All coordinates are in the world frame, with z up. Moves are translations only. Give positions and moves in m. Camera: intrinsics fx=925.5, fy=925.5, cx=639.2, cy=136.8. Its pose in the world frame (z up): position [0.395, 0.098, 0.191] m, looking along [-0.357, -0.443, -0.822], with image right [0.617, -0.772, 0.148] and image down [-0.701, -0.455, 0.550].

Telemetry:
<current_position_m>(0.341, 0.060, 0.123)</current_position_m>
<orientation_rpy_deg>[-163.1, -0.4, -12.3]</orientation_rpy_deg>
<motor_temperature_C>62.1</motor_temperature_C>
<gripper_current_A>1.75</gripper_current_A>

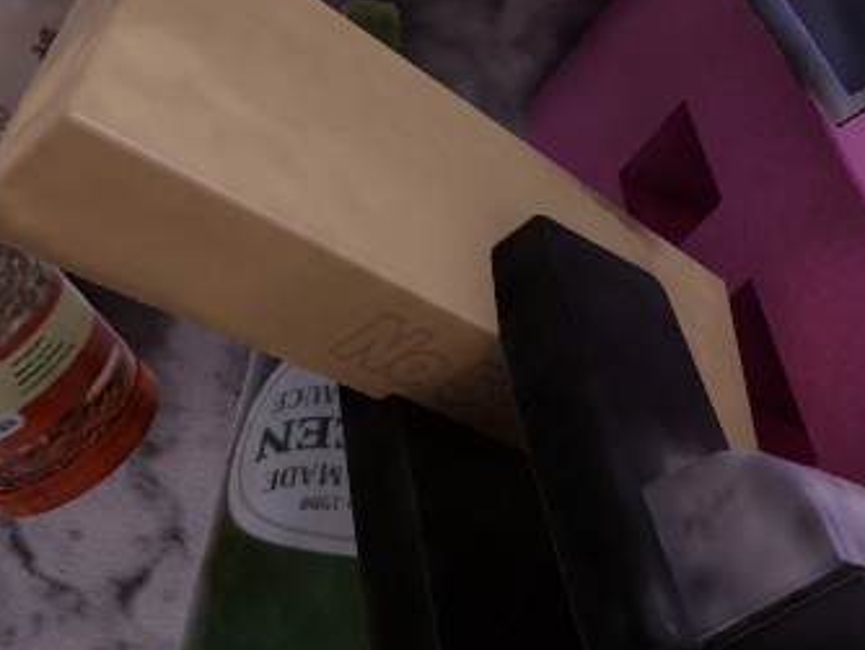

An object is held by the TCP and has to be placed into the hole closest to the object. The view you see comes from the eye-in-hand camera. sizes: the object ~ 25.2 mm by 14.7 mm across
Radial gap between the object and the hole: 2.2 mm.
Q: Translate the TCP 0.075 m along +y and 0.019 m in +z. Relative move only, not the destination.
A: (0.000, 0.075, 0.019)

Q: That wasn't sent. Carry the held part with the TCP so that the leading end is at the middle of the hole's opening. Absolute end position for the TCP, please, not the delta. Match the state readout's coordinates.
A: (0.341, 0.054, 0.123)
